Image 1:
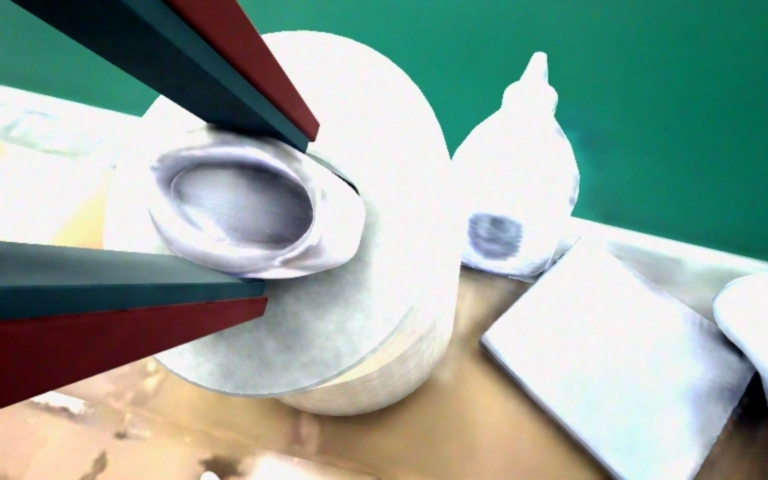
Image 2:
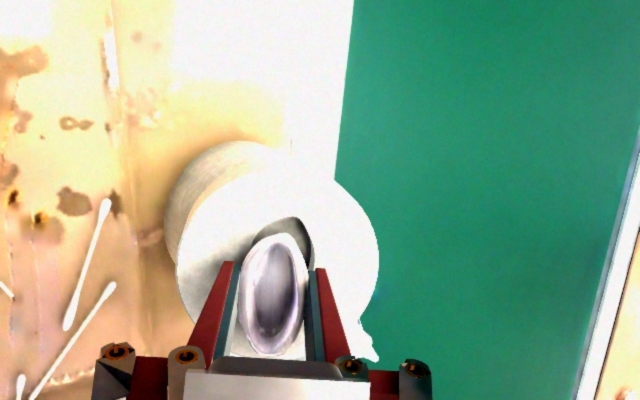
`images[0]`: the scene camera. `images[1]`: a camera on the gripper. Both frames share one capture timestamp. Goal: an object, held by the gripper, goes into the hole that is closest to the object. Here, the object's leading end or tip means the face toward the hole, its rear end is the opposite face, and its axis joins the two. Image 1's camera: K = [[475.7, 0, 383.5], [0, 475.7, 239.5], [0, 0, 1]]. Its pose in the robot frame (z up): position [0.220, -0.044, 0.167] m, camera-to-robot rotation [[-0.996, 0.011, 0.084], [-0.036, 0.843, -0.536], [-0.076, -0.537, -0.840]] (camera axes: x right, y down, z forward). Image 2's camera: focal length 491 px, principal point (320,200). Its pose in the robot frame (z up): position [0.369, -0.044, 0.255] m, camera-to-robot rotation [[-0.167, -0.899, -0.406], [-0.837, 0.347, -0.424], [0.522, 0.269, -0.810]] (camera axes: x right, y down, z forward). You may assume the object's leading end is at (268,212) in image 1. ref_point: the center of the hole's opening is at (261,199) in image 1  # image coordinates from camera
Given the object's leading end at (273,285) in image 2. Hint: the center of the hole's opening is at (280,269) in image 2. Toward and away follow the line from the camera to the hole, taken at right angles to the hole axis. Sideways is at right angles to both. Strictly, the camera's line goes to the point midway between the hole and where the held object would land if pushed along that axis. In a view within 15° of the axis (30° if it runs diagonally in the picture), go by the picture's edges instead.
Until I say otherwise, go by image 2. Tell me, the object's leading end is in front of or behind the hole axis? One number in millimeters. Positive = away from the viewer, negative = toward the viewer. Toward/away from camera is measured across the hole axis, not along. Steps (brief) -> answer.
Image 2: leading end at (273,285), hole at (280,269)
Image 1: leading end at (268,212), hole at (261,199)
Let g be the gap along the axis, d the offset away from image 2's camera, and s the offset to the right in image 2
s ≈ -4.7 mm
In image 2 it looks 5.9 mm out along the axis: 0.37 g + 0.93 d + 0.03 s = 5.9
In image 1 it looks -2.8 mm out along the axis: 0.55 g - 0.72 d + 0.43 s = -2.8
Solving: g = 4.7 mm, d = 4.6 mm
Answer: 4.6
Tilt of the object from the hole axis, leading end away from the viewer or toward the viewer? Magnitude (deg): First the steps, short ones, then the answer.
Leading end at (273,285)
10 mm back along its center line: (272,292)
If it were straight, that would be at (275,295)
The difference has a component of 3.0 px toward the viewer
At about 2.26 px/mm, that's 3.0 / 2.26 = 1.3 mm
Its rear end leans asin(1.3 / 10) = 7° that way, so its leading end points away from the viewer
Answer: 7° away
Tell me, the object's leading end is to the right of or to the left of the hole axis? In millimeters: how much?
4.7 mm left
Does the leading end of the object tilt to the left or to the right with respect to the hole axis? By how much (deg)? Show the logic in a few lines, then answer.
Leading end at (273,285)
10 mm back along its center line: (272,292)
If it were straight, that would be at (275,295)
The difference has a component of 1.6 px to the left
At about 2.46 px/mm, that's 1.6 / 2.46 = 0.7 mm
Its rear end leans asin(0.7 / 10) = 4° that way, so its leading end points to the right
Answer: 4° right
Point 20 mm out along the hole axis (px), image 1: (211,169)
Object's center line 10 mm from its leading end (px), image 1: (239,203)
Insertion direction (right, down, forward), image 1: [0.24, 0.21, 0.95]
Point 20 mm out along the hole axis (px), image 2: (285,287)
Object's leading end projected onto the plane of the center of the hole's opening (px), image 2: (272,281)
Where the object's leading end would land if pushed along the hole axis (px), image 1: (277,218)
